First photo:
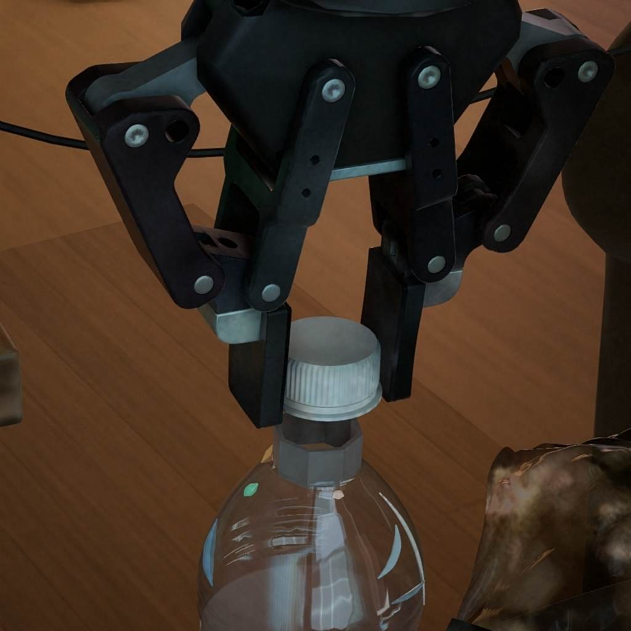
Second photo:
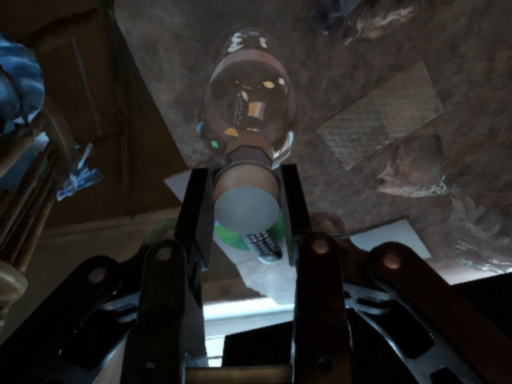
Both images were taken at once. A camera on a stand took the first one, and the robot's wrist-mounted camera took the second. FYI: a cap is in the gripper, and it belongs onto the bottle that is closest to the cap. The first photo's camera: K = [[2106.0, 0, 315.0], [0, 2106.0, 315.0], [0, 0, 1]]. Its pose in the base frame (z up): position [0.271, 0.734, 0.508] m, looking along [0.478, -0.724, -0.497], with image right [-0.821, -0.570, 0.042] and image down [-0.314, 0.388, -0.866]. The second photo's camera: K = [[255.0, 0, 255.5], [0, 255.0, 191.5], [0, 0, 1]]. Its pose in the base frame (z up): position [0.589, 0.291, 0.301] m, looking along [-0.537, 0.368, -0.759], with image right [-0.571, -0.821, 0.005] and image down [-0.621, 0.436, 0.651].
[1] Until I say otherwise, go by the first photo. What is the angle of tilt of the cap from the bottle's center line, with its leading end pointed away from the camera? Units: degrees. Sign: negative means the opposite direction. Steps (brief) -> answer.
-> Leading end at x=324, y=392
10 mm back along its center line: x=325, y=359
If it were straight, that would be at x=326, y=359
The difference has a component of 0.5 px away from the camera
At about 1.96 px/mm, that's 0.5 / 1.96 = 0.3 mm
Its back end leans asin(0.3 / 10) = 2° that way, so its leading end points toward the camera
Answer: -2
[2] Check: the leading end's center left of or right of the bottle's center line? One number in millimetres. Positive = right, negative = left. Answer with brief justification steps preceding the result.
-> Leading end at x=324, y=392, bottle at x=318, y=427
Gap along the axis ≈ 13.3 mm
Pushed straight on, it lands at x=322, y=434
Its miss has a component of 4.3 px right
Scale that way ≈ 3.72 px/mm
Offset = 4.3 / 3.72 = 1.2 mm
Answer: 1.2
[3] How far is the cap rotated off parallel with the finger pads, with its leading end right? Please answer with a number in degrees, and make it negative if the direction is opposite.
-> 0
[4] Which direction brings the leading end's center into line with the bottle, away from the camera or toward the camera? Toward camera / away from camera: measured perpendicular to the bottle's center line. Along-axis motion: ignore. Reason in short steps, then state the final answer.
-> The first photo: leading end at x=324, y=392, bottle at x=318, y=427
The second photo: leading end at x=247, y=188, bottle at x=248, y=166
Let g be the gap along the axis, d the offset away from the first photo's camera, and s the offset to the right in the first photo
s ≈ 1.1 mm
In the first photo it looks 9.5 mm out along the axis: 0.84 g + 0.54 d = 9.5
In the second photo it looks 10.2 mm out along the axis: 0.57 g - 0.77 d + 0.27 s = 10.2
Solving: g = 13.3 mm, d = -3.0 mm
Answer: Away
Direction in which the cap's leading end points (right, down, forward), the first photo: [-0.03, 0.88, 0.48]
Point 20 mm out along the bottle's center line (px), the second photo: x=247, y=193
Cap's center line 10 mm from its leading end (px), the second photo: x=247, y=203
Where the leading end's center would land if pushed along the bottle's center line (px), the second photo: x=248, y=171
